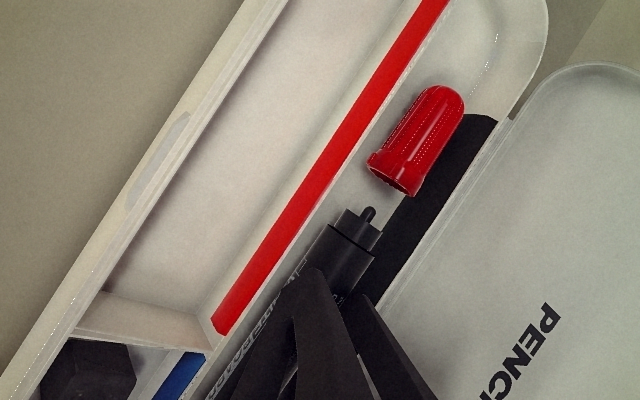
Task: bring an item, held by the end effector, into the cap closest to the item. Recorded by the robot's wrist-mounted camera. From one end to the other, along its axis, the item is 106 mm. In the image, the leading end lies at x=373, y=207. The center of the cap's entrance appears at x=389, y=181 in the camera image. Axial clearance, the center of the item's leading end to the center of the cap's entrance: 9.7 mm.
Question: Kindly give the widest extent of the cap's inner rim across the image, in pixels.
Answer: 47
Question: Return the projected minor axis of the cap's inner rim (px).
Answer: 6
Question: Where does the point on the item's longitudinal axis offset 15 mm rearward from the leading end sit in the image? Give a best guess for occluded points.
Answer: x=346, y=246
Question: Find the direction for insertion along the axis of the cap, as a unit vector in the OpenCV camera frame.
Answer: [0.56, -0.83, -0.02]
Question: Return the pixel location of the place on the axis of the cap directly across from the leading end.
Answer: x=372, y=206
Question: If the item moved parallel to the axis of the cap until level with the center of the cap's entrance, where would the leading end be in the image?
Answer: x=390, y=181
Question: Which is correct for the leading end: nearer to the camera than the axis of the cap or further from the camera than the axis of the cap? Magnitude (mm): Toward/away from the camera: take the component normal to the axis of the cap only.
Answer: Hard to tell from this view: somewhere between 8 mm nearer and 4 mm further. I'd look again from closer, or from another side.
